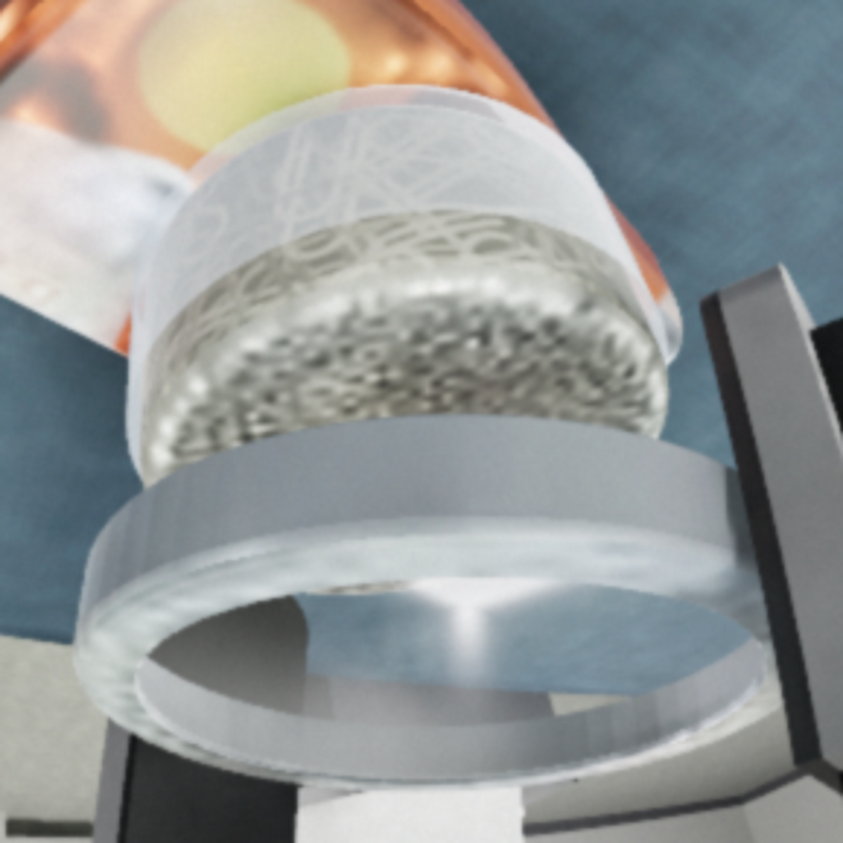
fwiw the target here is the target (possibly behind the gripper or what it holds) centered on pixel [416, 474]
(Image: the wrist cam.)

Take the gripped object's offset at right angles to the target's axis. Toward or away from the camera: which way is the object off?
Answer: Toward the camera

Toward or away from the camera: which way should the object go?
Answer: Away from the camera

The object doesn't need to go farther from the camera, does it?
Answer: Yes, it does.

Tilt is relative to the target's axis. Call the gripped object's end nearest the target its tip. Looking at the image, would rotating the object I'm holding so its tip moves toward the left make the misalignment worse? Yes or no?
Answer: No

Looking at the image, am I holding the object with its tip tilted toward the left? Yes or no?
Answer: No
